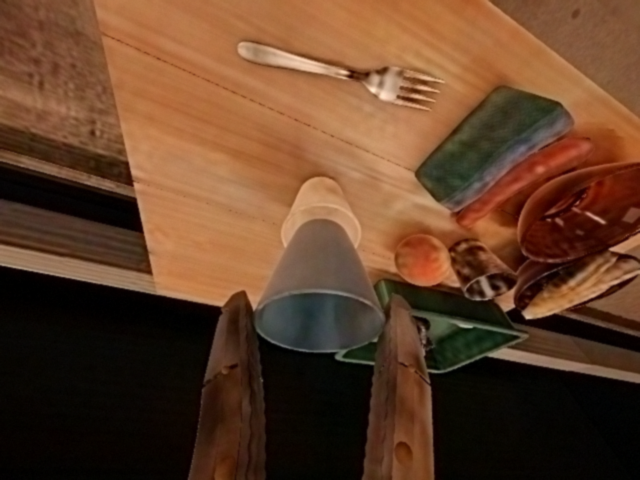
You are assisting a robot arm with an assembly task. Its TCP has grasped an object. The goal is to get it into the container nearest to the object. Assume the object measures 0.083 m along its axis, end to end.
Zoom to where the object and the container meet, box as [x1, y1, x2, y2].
[220, 110, 530, 420]
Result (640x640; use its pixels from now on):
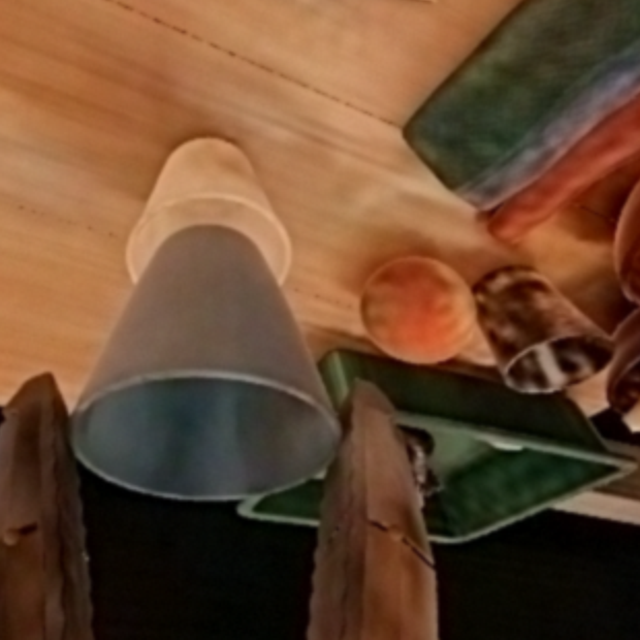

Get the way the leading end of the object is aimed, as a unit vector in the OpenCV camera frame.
[0.02, -0.68, 0.74]

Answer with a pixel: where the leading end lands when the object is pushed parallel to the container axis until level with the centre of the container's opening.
[208, 222]

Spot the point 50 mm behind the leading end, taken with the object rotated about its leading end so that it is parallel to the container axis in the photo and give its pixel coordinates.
[208, 359]

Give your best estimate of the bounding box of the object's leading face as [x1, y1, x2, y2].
[154, 221, 263, 303]

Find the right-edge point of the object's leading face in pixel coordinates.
[263, 266]

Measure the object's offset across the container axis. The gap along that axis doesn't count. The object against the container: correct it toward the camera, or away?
away

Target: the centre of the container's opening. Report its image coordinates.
[208, 264]
